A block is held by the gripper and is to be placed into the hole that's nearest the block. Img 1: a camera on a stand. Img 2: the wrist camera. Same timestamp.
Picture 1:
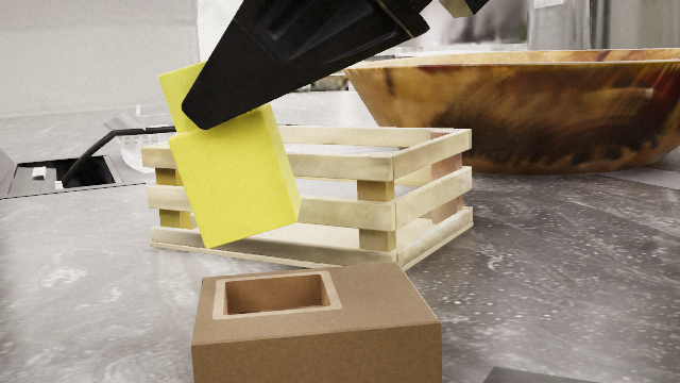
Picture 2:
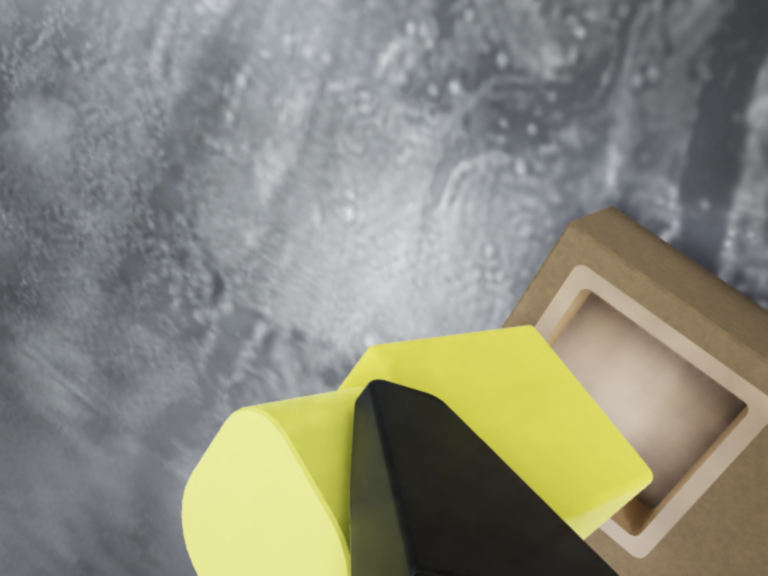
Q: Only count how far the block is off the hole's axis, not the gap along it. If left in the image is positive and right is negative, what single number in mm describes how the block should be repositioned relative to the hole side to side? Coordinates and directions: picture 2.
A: -5 mm

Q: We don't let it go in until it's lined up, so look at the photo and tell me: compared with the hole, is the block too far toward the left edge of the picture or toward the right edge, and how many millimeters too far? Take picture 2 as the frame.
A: Toward the left edge, 5 mm

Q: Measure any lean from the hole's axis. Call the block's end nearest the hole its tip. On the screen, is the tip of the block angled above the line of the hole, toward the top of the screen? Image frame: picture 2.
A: No

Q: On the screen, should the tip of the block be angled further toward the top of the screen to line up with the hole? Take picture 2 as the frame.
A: Yes

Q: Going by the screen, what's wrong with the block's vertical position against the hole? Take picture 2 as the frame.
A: It's high

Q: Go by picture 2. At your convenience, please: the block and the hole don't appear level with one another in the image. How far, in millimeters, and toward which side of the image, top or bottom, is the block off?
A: Toward the top, 1 mm

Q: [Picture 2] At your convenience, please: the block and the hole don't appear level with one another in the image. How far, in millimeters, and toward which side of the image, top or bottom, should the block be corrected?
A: Toward the bottom, 1 mm

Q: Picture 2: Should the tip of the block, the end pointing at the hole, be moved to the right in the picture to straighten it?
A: No

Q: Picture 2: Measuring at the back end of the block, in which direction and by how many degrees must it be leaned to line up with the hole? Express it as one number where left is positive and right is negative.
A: -12.2°

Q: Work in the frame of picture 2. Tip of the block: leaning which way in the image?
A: Right

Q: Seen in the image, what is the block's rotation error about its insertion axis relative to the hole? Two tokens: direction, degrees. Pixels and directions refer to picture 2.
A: clockwise 7.2

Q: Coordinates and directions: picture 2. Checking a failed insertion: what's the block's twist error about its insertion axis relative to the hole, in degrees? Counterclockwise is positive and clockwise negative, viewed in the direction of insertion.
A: -7.2°
